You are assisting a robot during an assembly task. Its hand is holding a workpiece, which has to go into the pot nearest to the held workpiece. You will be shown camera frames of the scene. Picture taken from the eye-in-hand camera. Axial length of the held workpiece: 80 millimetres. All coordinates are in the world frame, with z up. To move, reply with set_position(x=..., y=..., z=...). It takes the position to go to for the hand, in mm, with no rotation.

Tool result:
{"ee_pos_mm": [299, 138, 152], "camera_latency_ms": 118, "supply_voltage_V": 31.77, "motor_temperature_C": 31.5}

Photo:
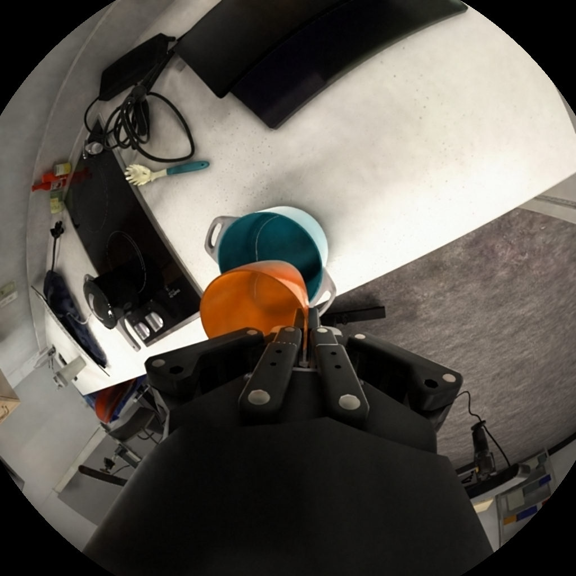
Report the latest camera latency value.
118 ms
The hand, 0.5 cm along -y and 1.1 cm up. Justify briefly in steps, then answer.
Now at [299, 138, 152]
Move by [0, -5, 11]
x: 299 + 0 = 299
y: 138 - 5 = 133
z: 152 + 11 = 163
So: set_position(x=299, y=133, z=163)
